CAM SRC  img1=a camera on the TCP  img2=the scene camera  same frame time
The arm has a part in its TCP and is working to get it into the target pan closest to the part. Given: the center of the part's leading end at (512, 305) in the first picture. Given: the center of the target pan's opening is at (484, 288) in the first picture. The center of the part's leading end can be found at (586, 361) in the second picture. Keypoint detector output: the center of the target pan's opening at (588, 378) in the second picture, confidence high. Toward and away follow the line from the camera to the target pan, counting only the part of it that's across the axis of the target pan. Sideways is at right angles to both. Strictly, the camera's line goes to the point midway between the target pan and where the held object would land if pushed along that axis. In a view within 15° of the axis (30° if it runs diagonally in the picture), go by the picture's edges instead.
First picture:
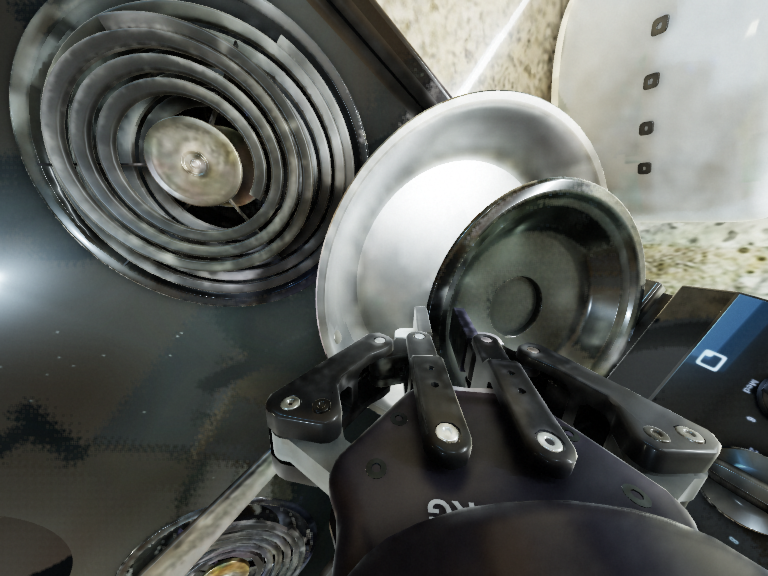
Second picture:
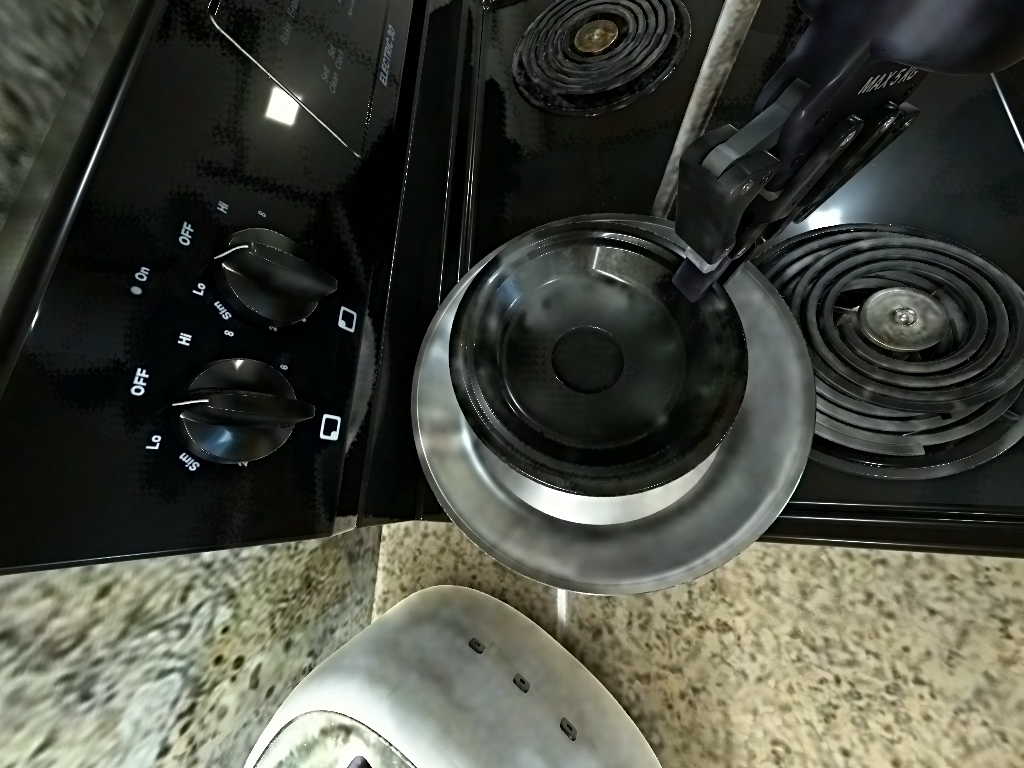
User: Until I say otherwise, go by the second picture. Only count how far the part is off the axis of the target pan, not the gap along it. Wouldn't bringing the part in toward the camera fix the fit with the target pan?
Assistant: Yes

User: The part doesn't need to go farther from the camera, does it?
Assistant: No, it doesn't.

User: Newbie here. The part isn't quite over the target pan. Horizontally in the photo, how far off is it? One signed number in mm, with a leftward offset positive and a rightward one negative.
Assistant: -1.9 mm

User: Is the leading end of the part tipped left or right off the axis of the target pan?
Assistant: left

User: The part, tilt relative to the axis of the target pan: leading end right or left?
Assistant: left

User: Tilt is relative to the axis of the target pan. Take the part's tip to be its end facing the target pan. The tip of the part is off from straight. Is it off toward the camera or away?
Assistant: away

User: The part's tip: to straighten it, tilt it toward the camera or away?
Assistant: Toward, by 2.5°.

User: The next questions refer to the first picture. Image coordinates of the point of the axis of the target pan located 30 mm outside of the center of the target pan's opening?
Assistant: (508, 300)

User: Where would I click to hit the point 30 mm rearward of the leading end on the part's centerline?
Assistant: (541, 318)

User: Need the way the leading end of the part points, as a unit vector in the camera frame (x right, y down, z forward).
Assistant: [-0.25, -0.25, 0.93]

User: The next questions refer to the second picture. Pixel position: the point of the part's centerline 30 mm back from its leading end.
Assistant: (589, 347)

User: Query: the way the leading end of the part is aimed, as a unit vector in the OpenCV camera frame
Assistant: [0.14, 0.25, 0.96]

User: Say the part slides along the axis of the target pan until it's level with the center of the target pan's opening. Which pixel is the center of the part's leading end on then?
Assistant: (590, 375)

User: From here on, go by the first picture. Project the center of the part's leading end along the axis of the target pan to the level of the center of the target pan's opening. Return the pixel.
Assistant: (482, 290)

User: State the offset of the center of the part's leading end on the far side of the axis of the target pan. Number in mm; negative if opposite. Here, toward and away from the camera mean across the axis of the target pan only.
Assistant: -1.8
